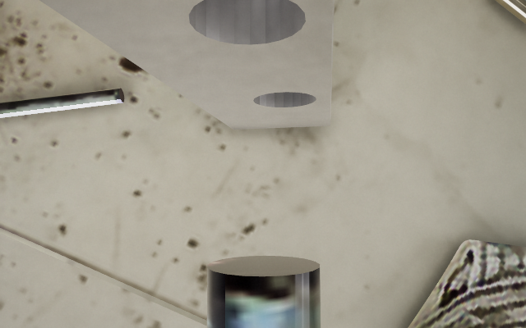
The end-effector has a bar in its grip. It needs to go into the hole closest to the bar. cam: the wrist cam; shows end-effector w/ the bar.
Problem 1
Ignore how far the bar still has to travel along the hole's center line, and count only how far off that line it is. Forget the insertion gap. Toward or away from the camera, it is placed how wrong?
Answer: Too far away from the camera
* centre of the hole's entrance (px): (247, 22)
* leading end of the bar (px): (263, 264)
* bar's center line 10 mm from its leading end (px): (263, 307)
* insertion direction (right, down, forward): [-0.01, -1.00, 0.08]
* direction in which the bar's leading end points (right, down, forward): [-0.01, -1.00, 0.08]
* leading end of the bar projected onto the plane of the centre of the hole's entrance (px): (261, 30)
